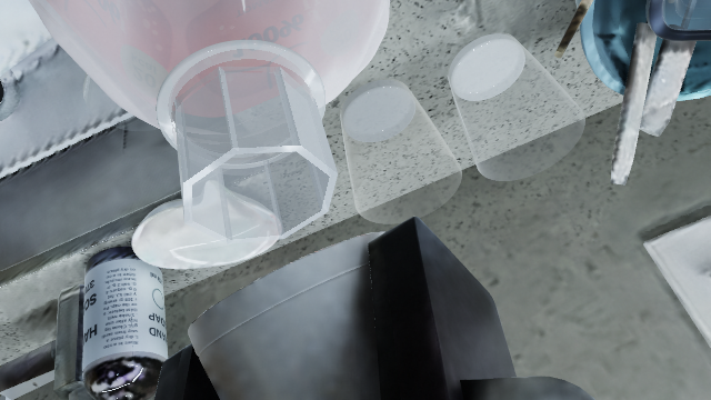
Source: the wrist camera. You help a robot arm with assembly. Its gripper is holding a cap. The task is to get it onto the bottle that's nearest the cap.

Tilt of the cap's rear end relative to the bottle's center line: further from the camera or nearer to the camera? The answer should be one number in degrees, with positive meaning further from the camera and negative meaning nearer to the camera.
20
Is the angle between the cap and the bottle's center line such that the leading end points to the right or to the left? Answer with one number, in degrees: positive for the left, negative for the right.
13
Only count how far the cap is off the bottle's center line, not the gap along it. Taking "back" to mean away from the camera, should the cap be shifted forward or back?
back
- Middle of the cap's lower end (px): (293,282)
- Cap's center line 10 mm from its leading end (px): (321,344)
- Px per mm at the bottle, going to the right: 5.8
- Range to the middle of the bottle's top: 10.4 cm
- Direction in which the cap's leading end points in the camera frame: [-0.44, -0.87, 0.23]
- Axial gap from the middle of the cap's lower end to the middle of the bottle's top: 20 mm
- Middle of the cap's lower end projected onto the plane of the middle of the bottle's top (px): (270,179)
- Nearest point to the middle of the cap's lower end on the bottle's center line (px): (281,300)
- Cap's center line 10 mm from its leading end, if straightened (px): (306,344)
